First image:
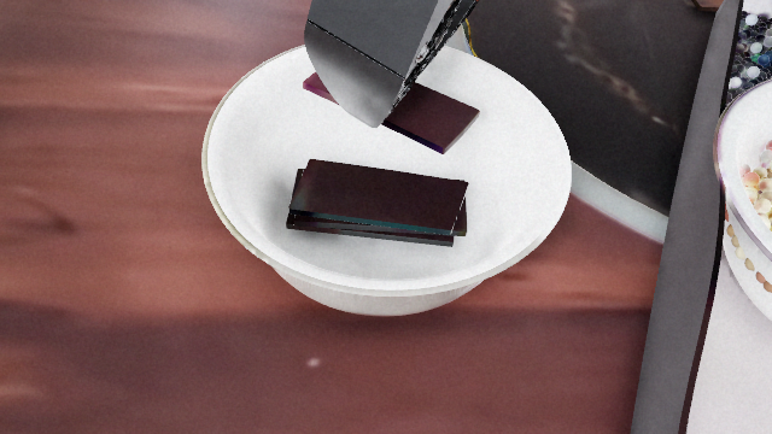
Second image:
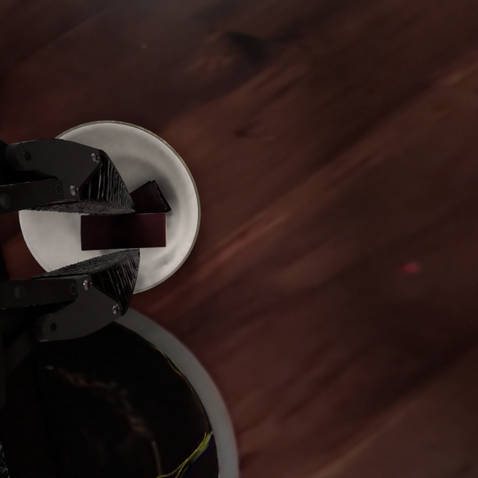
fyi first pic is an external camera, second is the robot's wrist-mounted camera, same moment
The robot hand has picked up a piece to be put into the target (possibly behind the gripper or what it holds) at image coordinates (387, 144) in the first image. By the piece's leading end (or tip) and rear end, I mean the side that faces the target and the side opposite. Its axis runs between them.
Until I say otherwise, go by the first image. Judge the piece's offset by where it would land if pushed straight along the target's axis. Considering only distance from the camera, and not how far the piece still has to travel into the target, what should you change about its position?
Move it closer to the camera
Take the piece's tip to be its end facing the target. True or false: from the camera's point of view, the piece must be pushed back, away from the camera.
False
